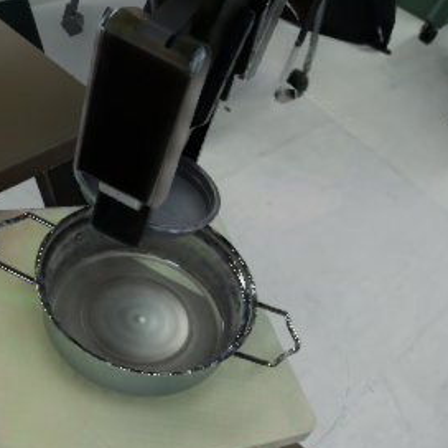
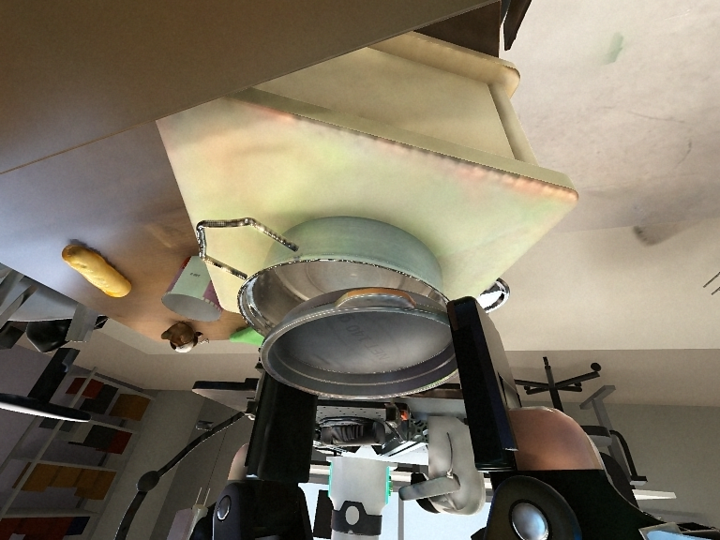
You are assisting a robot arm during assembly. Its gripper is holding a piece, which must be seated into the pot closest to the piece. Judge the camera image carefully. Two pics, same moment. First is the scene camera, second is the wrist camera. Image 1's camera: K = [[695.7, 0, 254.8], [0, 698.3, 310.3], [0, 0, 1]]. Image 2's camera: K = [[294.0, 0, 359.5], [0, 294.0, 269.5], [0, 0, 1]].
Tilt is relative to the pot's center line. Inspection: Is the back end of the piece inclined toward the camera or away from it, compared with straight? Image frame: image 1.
The back end is inclined 8° away from the camera.
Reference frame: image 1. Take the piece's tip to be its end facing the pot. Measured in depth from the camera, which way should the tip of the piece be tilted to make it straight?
Away from the camera
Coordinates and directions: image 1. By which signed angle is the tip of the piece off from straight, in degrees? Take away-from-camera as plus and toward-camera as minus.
-8°
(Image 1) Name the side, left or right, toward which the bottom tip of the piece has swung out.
left
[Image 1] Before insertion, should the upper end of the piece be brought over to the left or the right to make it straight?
left
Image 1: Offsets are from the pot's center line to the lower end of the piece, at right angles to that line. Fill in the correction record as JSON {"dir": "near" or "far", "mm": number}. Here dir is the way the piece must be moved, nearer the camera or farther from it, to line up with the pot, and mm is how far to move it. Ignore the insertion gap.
{"dir": "near", "mm": 30.4}
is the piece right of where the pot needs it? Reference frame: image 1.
no
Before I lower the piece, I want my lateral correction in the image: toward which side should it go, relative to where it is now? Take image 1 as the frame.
The right.
